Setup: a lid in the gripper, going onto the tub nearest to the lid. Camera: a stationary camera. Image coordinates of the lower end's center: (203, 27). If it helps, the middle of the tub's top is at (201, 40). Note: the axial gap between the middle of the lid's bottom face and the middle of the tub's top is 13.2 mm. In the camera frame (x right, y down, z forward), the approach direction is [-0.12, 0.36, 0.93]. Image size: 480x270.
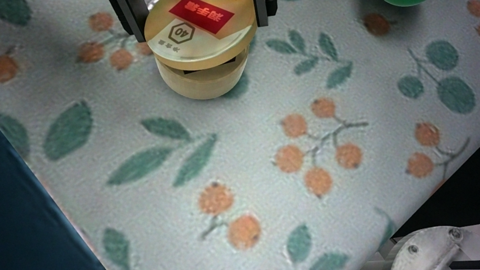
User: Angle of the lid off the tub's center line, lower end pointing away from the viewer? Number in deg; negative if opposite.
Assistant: -10
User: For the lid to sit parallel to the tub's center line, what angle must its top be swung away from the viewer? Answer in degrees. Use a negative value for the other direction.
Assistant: -10
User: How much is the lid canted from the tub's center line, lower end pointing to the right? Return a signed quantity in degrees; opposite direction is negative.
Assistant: 17
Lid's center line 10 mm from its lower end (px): (199, 16)
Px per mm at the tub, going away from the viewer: 1.2
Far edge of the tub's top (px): (202, 1)
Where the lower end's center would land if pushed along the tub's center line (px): (202, 39)
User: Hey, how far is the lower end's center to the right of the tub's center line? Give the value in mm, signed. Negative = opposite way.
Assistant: 1
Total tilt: 19°
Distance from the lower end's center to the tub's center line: 1 mm
